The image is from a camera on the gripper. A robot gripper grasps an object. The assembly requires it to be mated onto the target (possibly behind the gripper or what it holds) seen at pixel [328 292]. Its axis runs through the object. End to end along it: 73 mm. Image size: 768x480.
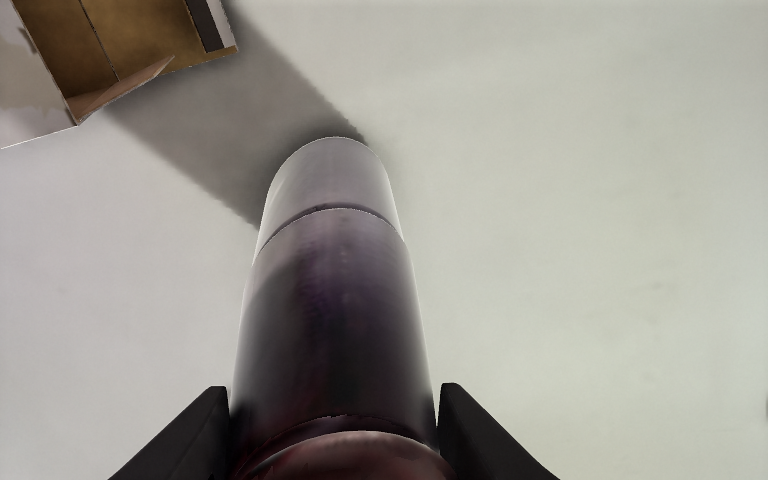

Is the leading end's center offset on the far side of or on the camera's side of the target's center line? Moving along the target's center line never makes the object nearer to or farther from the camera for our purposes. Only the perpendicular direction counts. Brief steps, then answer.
Leading end at (328, 298), target at (328, 292)
Gap along the axis ≈ 5.4 mm
Pushed straight on, it lands at (328, 286)
Its miss has a component of 6.2 px towards the camera
Scale that way ≈ 3.39 px/mm
Offset = 6.2 / 3.39 = 1.8 mm
=> camera's side
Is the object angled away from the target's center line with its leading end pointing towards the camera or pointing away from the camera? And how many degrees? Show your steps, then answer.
If it were straight, the object would be seen about 34° from end-on
It's seen about 35° from end-on
Its rear end leans 35 - 34 = 1° away from the camera, so its leading end points towards the camera
=> towards, 1°
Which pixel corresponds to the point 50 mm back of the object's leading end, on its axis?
(331, 467)
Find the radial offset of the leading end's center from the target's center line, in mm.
1.8 mm
